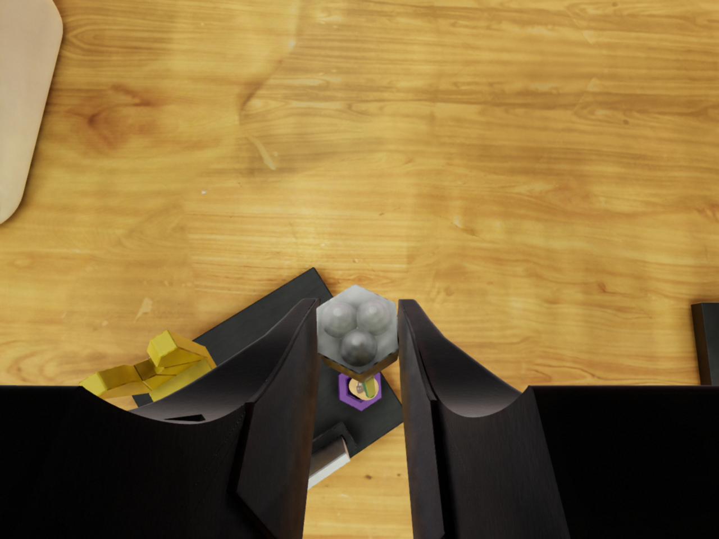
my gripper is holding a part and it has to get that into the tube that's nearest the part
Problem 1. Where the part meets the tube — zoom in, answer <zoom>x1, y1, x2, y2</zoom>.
<zoom>320, 330, 420, 430</zoom>
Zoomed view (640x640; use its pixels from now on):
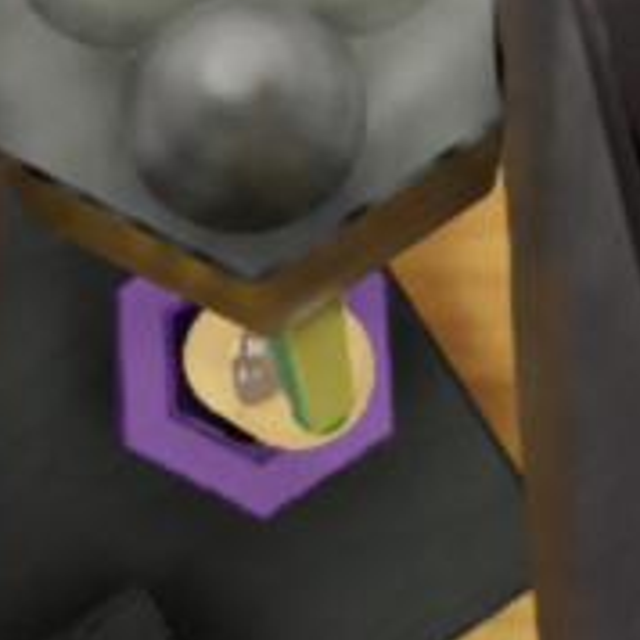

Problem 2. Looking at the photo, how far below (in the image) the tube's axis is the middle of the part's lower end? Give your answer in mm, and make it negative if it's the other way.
2.5

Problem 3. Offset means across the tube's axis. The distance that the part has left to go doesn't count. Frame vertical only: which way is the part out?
Toward the bottom

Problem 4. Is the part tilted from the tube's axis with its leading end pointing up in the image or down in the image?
Down

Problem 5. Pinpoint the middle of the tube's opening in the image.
[296, 369]

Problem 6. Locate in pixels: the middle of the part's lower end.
[321, 407]

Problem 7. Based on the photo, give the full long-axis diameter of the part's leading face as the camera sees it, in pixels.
58

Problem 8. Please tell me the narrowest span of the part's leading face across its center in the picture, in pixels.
57

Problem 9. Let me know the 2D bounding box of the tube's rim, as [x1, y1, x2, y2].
[231, 302, 361, 435]

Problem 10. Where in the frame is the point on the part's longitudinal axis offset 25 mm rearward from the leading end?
[313, 367]

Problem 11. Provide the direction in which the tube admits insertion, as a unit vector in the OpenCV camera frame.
[-0.06, 0.20, 0.98]

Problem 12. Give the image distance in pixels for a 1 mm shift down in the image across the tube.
12.6

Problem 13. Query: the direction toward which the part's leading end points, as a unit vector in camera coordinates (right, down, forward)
[0.04, 0.33, 0.94]

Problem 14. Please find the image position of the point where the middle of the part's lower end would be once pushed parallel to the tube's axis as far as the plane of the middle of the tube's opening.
[300, 400]

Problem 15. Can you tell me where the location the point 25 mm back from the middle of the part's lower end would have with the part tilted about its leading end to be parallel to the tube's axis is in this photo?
[351, 417]

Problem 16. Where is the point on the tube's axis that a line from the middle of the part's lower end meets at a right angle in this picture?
[317, 373]
